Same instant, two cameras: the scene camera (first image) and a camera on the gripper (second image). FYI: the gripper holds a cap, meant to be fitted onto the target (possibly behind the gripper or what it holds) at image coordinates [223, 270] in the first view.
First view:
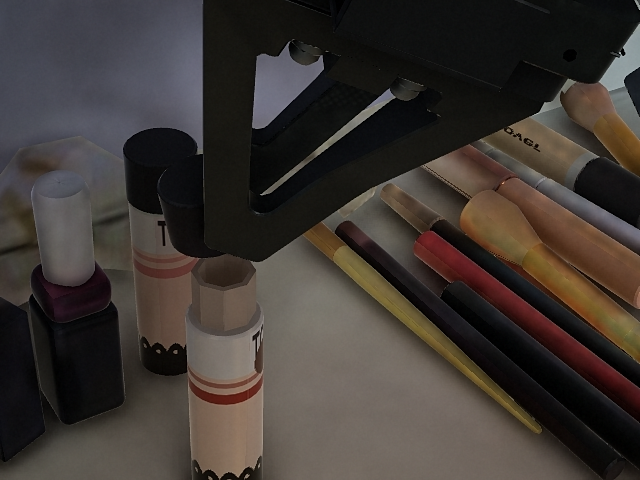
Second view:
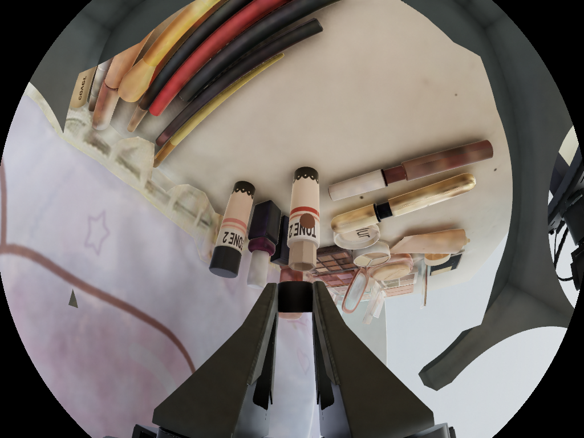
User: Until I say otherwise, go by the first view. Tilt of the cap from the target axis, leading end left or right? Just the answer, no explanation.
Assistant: right

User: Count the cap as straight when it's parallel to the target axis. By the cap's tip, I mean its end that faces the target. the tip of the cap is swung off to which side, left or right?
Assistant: right

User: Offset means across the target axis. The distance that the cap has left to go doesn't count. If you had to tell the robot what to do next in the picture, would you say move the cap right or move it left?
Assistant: I'd say move it right.

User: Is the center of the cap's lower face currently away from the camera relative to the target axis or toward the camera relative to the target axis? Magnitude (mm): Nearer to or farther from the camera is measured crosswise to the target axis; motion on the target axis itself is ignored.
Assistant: 3.2 mm away

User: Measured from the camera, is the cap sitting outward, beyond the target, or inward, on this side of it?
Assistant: Outward

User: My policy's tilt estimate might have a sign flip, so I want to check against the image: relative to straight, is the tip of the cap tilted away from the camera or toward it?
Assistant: The tip is tilted away from the camera.

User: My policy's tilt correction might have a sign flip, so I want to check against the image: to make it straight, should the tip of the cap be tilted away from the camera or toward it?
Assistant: The tip should be tilted toward the camera.
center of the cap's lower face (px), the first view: (212, 231)
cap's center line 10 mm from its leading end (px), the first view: (204, 199)
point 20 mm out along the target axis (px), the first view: (222, 200)
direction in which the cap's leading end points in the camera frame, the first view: [0.12, 0.75, 0.65]
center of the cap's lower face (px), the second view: (295, 283)
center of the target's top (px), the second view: (302, 266)
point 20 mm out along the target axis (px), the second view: (300, 302)
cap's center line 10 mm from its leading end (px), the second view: (295, 301)
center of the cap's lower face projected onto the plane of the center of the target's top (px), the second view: (296, 268)
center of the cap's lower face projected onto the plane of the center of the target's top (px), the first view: (212, 262)

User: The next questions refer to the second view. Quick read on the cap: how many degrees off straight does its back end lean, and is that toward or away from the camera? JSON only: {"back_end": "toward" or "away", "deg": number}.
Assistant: {"back_end": "away", "deg": 9}
